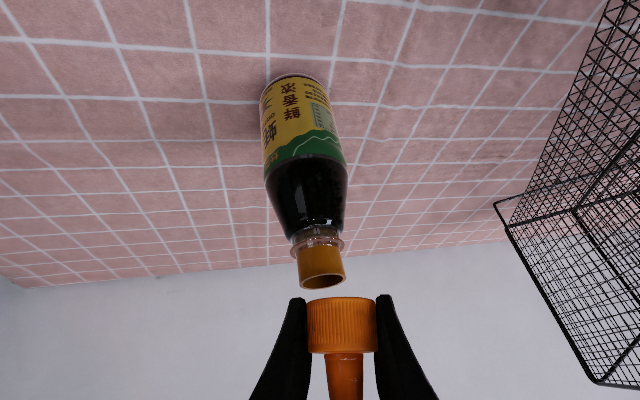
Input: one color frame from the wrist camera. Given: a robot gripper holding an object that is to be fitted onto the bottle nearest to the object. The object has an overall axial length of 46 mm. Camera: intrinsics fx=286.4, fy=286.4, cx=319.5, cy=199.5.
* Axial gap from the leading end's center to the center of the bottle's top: 16.1 mm
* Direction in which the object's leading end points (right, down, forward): [-0.02, -0.87, 0.49]
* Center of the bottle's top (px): (323, 281)
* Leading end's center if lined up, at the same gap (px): (328, 313)
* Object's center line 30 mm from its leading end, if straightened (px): (354, 380)
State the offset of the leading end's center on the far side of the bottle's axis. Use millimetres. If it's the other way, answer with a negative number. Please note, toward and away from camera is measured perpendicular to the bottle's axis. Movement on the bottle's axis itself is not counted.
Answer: -16.4
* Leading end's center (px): (340, 303)
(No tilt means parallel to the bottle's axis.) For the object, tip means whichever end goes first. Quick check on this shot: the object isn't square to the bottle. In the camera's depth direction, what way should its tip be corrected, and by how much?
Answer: Away from the camera, 3°
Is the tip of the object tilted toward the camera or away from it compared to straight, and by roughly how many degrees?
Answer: Toward the camera, 3°
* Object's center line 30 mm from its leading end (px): (344, 381)
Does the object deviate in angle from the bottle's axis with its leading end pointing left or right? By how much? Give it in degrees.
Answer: Right, 8°
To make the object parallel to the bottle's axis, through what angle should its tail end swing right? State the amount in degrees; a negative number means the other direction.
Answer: 8
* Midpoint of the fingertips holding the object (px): (341, 309)
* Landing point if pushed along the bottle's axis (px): (334, 269)
